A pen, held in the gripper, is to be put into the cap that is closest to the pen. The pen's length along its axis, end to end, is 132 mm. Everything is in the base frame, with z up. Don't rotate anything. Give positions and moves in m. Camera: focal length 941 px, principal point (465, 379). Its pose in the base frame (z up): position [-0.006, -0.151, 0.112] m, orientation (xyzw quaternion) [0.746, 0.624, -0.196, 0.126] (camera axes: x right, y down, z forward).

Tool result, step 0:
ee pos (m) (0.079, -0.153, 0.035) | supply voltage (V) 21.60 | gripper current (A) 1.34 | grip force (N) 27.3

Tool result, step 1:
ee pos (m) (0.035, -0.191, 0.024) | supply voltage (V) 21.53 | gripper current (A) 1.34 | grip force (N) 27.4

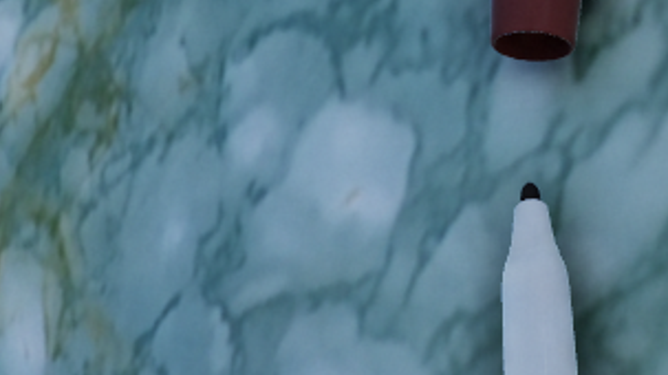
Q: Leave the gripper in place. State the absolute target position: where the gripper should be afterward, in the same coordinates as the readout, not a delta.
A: (0.035, -0.191, 0.024)
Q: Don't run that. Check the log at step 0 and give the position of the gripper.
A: (0.079, -0.153, 0.035)
